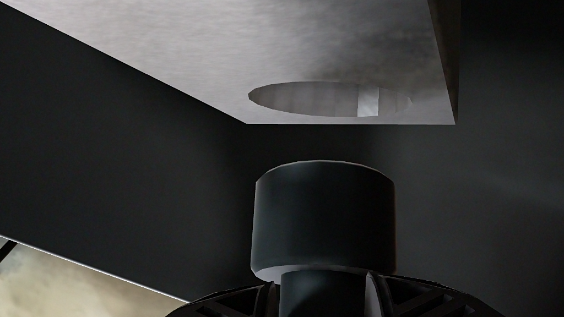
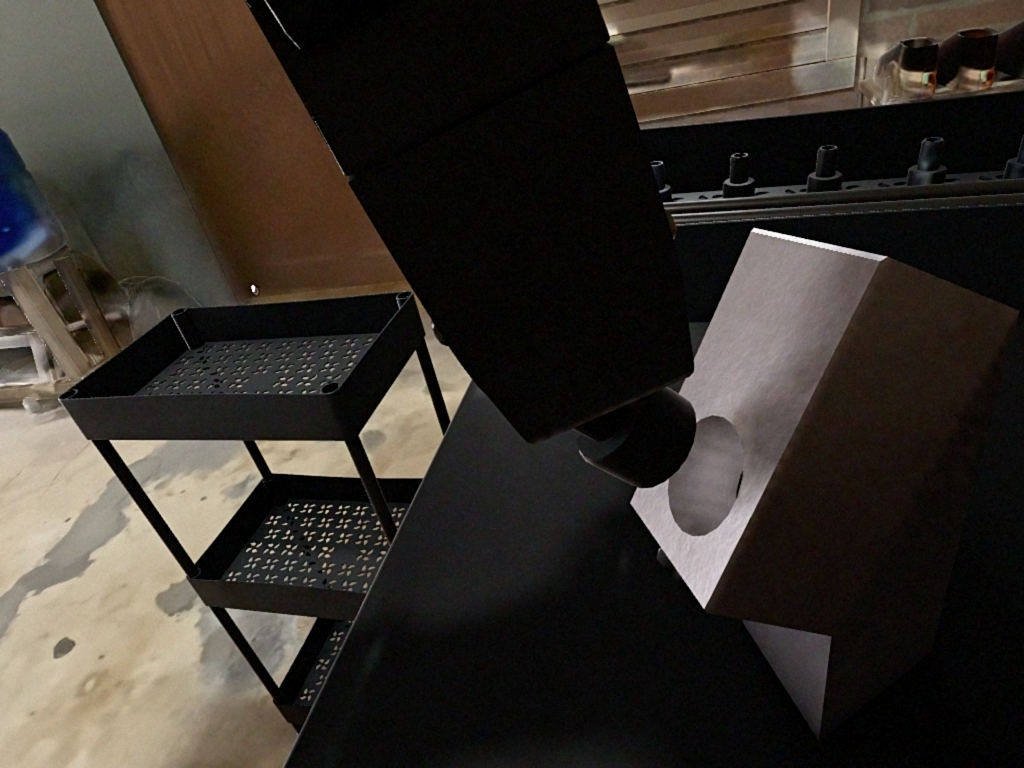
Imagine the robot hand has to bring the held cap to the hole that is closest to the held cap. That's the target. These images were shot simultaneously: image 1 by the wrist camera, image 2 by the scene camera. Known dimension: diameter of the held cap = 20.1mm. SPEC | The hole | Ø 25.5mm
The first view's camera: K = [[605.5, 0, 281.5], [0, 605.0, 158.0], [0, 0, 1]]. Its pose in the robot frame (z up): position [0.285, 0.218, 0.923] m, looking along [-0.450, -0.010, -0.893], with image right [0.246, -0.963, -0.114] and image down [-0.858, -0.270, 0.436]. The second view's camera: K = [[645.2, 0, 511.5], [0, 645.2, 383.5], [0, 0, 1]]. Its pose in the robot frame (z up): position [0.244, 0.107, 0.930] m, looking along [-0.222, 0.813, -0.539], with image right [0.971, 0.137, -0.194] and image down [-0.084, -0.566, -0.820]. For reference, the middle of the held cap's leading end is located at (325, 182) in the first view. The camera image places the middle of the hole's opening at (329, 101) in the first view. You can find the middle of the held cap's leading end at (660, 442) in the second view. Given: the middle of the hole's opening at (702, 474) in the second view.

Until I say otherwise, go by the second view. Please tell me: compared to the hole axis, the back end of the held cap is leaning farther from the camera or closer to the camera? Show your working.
Leading end at (660, 442)
10 mm back along its center line: (623, 421)
If it were straight, that would be at (616, 430)
The difference has a component of 3.7 px closer to the camera
At about 2.32 px/mm, that's 3.7 / 2.32 = 1.6 mm
Its back end leans asin(1.6 / 10) = 9° that way, so its leading end points farther from the camera
Answer: Closer

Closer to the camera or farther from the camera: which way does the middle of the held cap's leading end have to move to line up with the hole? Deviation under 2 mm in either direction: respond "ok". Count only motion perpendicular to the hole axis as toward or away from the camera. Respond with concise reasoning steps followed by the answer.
The second view: leading end at (660, 442), hole at (702, 474)
The first view: leading end at (325, 182), hole at (329, 101)
Let g be the gap along the axis, d the offset away from the second view's camera, and s the offset downward in the second view
s ≈ -4.2 mm
In the second view it looks 9.3 mm out along the axis: 0.83 g + 0.56 d + 0.01 s = 9.3
In the first view it looks 0.1 mm across the axis (right is positive): -0.84 d + 0.55 s = 0.1
Solving: g = 13.2 mm, d = -2.9 mm
Answer: Farther

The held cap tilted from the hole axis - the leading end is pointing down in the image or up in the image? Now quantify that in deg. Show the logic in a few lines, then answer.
Leading end at (660, 442)
10 mm back along its center line: (623, 421)
If it were straight, that would be at (616, 430)
The difference has a component of 10.0 px up in the image
At about 5.13 px/mm, that's 10.0 / 5.13 = 1.9 mm
Its back end leans asin(1.9 / 10) = 11° that way, so its leading end points down in the image
Answer: Down, 11°

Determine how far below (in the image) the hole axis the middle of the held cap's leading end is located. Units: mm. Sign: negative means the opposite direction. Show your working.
Leading end at (660, 442), hole at (702, 474)
Gap along the axis ≈ 13.2 mm
Pushed straight in, it lands at (715, 457)
Its miss has a component of 20.1 px up in the image
Scale that way ≈ 4.82 px/mm
Offset = 20.1 / 4.82 = 4.2 mm
Answer: -4.2
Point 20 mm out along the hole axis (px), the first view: (322, 229)
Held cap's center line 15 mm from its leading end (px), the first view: (322, 285)
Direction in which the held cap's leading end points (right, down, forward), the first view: [0.05, -0.93, 0.36]
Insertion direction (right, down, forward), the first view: [0.06, -0.99, 0.11]
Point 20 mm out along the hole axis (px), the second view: (618, 453)
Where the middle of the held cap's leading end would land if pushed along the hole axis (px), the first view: (330, 94)
